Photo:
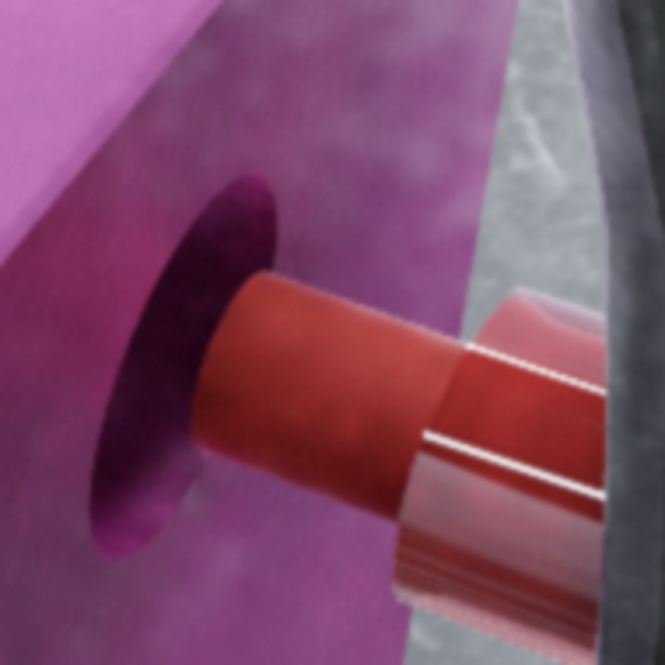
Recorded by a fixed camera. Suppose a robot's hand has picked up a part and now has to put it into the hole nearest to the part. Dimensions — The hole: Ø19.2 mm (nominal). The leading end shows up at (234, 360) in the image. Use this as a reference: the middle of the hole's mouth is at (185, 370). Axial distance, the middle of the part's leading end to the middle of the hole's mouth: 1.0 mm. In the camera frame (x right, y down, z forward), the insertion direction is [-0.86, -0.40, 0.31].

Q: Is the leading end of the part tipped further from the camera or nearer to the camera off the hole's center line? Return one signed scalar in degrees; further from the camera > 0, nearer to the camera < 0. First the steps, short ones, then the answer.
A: If it were straight, the part would be seen about 74° from end-on
It's seen about 72° from end-on
Its rear end leans 74 - 72 = 2° nearer to the camera, so its leading end points further from the camera
So: 2
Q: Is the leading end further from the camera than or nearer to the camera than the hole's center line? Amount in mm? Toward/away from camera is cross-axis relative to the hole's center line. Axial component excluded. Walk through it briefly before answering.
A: Leading end at (234, 360), hole at (185, 370)
Gap along the axis ≈ 1.0 mm
Pushed straight in, it lands at (215, 353)
Its miss has a component of 22.1 px further from the camera
Scale that way ≈ 6.08 px/mm
Offset = 22.1 / 6.08 = 3.6 mm
So: 3.6 mm further
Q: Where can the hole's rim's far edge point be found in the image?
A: (238, 390)
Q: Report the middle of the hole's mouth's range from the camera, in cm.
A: 18.4 cm
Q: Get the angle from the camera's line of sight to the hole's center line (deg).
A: 73
